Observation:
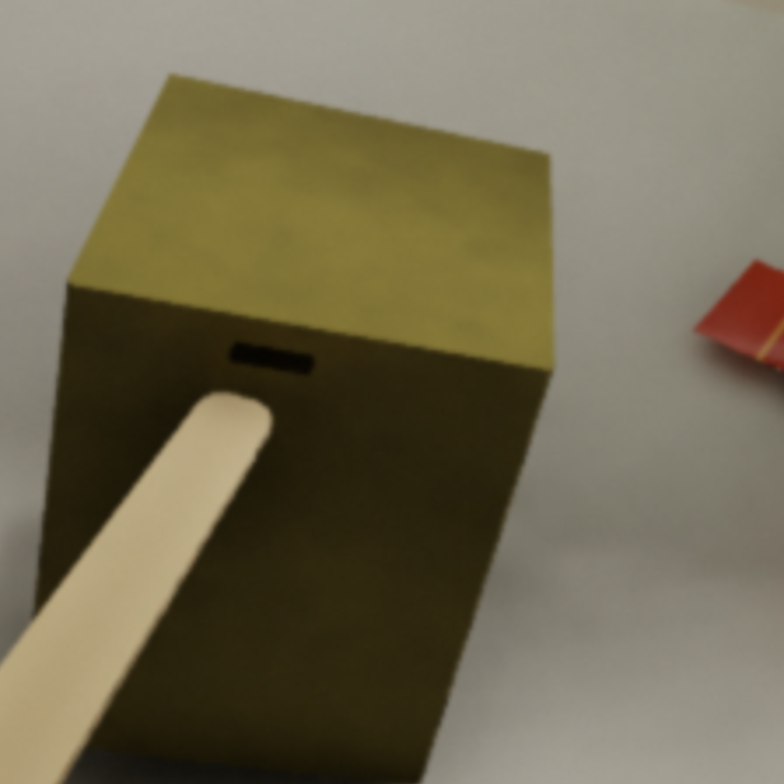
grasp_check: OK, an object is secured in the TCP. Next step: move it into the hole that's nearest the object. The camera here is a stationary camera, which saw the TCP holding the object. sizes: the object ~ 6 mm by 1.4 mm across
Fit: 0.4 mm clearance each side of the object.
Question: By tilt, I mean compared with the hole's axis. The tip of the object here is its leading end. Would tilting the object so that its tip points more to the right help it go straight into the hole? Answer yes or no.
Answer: no
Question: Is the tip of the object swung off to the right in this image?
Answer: Yes.
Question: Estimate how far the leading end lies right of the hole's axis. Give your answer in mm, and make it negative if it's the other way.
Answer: -1.2
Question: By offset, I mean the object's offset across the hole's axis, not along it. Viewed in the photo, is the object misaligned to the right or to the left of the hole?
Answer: Left
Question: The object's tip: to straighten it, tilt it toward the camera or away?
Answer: Toward, by 15°.
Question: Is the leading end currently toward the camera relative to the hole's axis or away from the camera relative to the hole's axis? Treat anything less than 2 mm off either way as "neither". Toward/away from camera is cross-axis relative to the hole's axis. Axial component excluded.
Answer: away
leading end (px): (243, 405)
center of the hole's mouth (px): (271, 358)
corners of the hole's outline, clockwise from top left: (229, 340), (316, 355), (311, 376), (226, 361)
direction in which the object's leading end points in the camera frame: [-0.02, -0.23, 0.97]
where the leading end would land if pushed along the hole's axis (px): (248, 387)
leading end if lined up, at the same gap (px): (266, 376)
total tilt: 17 degrees
